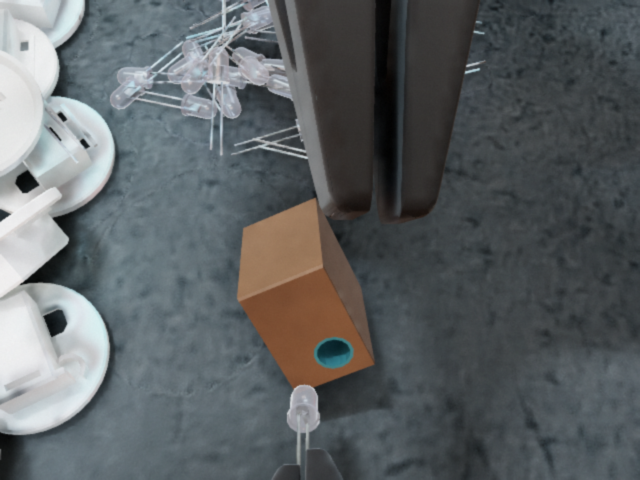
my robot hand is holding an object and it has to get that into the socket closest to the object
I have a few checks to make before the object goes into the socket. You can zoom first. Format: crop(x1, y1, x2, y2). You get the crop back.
crop(180, 230, 430, 480)
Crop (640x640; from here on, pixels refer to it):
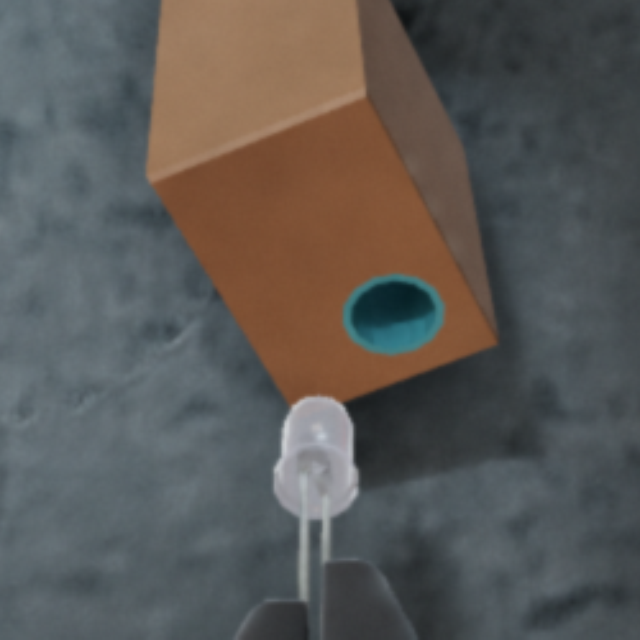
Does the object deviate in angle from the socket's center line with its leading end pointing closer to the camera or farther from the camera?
Farther
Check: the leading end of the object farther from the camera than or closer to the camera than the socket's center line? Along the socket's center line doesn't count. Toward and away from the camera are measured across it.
Farther
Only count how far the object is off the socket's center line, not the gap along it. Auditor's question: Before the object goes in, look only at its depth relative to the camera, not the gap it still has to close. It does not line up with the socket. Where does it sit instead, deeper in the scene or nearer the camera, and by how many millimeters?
Deeper in the scene, 2.4 mm
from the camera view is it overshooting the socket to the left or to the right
to the left
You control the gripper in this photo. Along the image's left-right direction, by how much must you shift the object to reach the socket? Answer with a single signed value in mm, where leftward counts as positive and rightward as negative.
-6.0 mm
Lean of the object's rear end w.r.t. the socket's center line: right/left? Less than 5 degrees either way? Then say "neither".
neither
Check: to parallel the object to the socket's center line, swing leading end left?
Yes
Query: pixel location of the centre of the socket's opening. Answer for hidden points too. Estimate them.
(393, 314)
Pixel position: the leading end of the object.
(319, 411)
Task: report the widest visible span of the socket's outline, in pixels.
86 px
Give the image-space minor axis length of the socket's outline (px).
66 px
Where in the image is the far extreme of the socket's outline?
(395, 348)
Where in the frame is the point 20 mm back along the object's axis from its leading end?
(310, 600)
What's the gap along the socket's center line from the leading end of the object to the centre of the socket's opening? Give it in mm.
7.1 mm
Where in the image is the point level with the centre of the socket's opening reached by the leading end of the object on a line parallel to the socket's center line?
(315, 346)
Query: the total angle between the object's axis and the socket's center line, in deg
9 degrees
